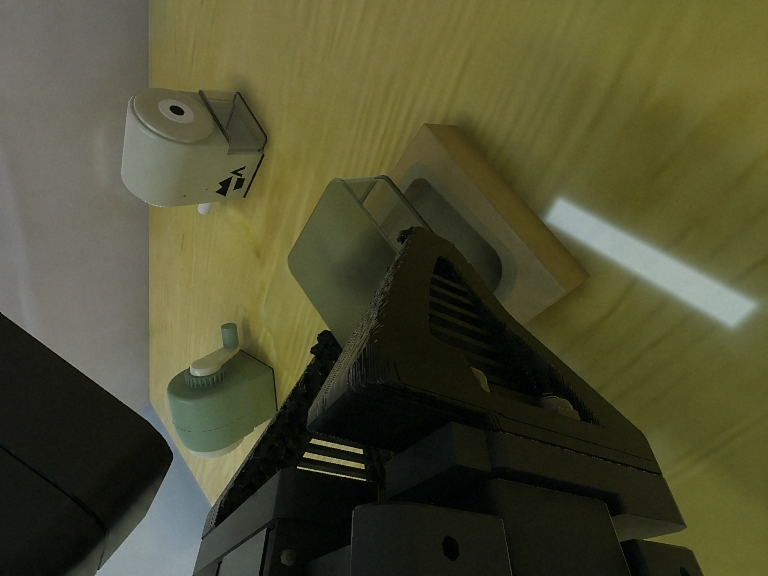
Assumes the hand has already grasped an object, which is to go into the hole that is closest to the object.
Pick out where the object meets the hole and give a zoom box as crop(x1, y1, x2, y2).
crop(280, 70, 650, 440)
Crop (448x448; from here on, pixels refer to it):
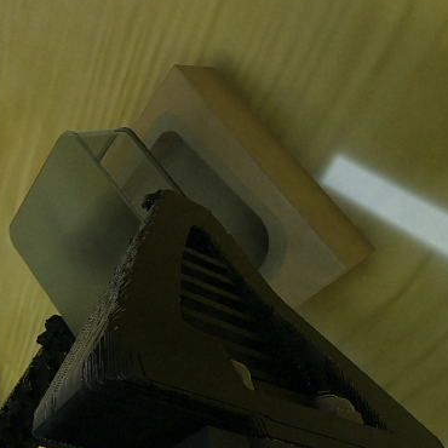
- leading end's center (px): (139, 243)
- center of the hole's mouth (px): (180, 230)
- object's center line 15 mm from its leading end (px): (108, 254)
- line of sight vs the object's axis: 41 degrees
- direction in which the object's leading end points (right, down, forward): [0.64, -0.26, 0.72]
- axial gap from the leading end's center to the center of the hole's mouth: 32 mm
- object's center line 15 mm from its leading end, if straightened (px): (107, 254)
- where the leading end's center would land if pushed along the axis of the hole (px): (196, 223)
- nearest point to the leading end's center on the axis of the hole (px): (123, 249)
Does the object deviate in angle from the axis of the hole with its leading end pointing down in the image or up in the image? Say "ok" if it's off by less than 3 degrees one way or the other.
ok
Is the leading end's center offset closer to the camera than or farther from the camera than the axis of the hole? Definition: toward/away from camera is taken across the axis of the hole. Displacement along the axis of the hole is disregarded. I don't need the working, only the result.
closer
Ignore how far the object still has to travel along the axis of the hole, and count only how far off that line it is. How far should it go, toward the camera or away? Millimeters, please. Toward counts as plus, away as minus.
-8 mm
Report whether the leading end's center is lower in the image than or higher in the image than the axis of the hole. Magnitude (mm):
0 mm
